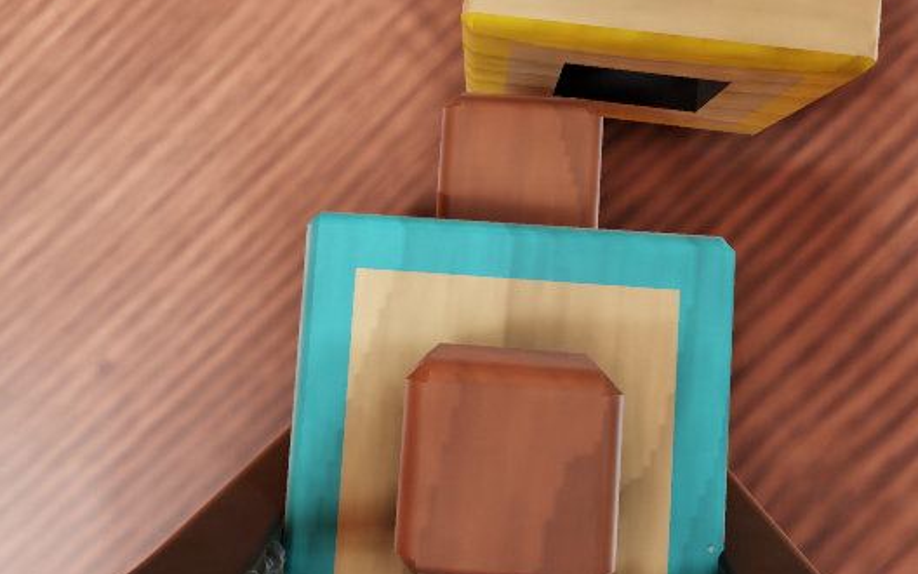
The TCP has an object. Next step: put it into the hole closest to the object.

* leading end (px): (521, 105)
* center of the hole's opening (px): (634, 90)
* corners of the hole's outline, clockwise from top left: (563, 63), (733, 82), (695, 113), (551, 96)
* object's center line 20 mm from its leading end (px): (508, 329)
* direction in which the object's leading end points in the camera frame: [0.07, -0.99, 0.09]
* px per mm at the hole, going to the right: 11.2
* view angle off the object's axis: 81°
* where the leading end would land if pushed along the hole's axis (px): (525, 74)
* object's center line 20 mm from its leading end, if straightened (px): (494, 328)
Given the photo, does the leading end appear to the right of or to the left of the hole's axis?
left
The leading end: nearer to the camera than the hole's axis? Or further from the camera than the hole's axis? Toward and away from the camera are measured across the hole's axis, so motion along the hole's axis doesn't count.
nearer
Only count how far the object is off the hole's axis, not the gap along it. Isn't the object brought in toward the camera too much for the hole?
Yes
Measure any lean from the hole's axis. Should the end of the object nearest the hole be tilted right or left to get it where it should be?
right
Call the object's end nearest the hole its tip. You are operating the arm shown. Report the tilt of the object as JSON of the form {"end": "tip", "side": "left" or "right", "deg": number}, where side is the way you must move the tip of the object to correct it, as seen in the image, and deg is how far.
{"end": "tip", "side": "right", "deg": 3}
